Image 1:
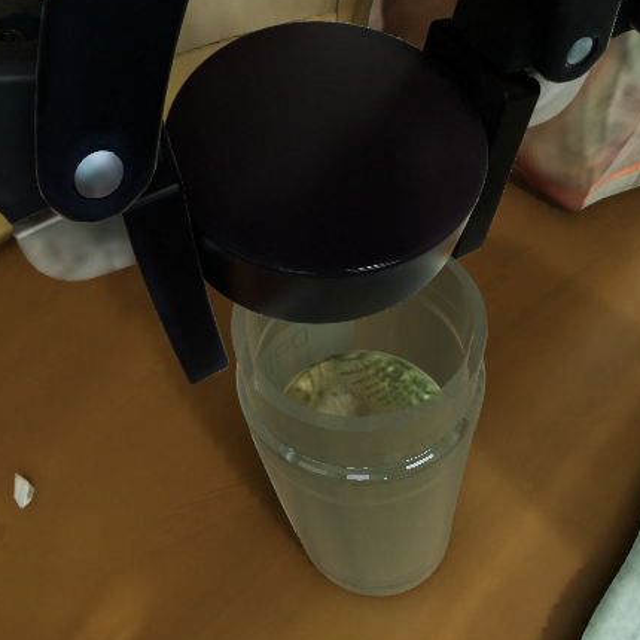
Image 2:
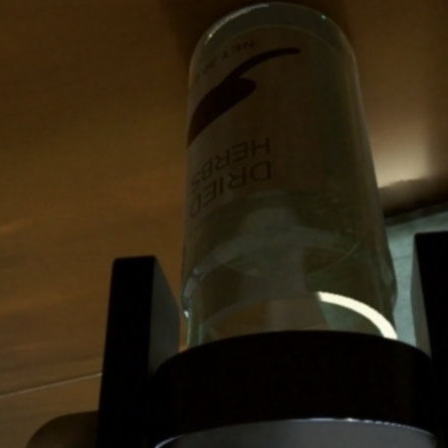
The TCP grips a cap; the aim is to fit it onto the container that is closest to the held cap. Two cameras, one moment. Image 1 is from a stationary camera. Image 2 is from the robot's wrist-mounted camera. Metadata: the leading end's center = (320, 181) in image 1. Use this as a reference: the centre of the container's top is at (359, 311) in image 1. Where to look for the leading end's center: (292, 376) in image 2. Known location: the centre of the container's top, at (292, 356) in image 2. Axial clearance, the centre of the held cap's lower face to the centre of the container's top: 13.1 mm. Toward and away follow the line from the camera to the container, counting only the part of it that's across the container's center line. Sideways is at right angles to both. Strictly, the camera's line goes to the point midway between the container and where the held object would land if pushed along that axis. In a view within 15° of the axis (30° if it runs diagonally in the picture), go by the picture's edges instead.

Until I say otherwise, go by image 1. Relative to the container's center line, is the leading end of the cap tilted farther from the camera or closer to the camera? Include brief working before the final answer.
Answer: Leading end at (320, 181)
10 mm back along its center line: (328, 132)
If it were straight, that would be at (322, 119)
The difference has a component of 10.0 px closer to the camera
At about 3.98 px/mm, that's 10.0 / 3.98 = 2.5 mm
Its tail end leans asin(2.5 / 10) = 14° that way, so its leading end points farther from the camera
=> Farther

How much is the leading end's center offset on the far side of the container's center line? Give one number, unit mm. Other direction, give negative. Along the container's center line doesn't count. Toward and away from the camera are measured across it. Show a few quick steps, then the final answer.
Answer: Image 1: leading end at (320, 181), container at (359, 311)
Image 2: leading end at (292, 376), container at (292, 356)
Let g be the gap along the axis, d the offset away from image 1's camera, and s the offset to the right in image 1
s ≈ -5.8 mm
In image 1 it looks 18.1 mm out along the axis: 0.66 g + 0.75 d + 0.04 s = 18.1
In image 2 it looks 3.1 mm out along the axis: 0.83 g - 0.51 d + 0.22 s = 3.1
Solving: g = 13.2 mm, d = 12.9 mm
=> 12.9

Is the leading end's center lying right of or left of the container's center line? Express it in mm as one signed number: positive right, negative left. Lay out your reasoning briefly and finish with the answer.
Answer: Leading end at (320, 181), container at (359, 311)
Gap along the axis ≈ 13.1 mm
Pushed straight on, it lands at (320, 250)
Its miss has a component of 37.1 px left
Scale that way ≈ 6.4 px/mm
Offset = 37.1 / 6.4 = 5.8 mm
=> -5.8

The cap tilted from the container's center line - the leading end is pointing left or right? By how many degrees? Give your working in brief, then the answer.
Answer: Leading end at (320, 181)
10 mm back along its center line: (328, 132)
If it were straight, that would be at (322, 119)
The difference has a component of 7.0 px right
At about 7.37 px/mm, that's 7.0 / 7.37 = 0.9 mm
Its tail end leans asin(0.9 / 10) = 5° that way, so its leading end points left
=> Left, 5 degrees
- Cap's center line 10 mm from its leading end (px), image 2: (296, 440)
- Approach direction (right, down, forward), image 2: [-0.01, -0.72, 0.70]
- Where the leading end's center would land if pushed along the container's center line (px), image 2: (288, 310)

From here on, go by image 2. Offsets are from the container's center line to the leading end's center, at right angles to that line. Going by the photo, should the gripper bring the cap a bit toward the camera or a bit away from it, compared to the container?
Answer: A bit away from the camera, 14.1 mm.
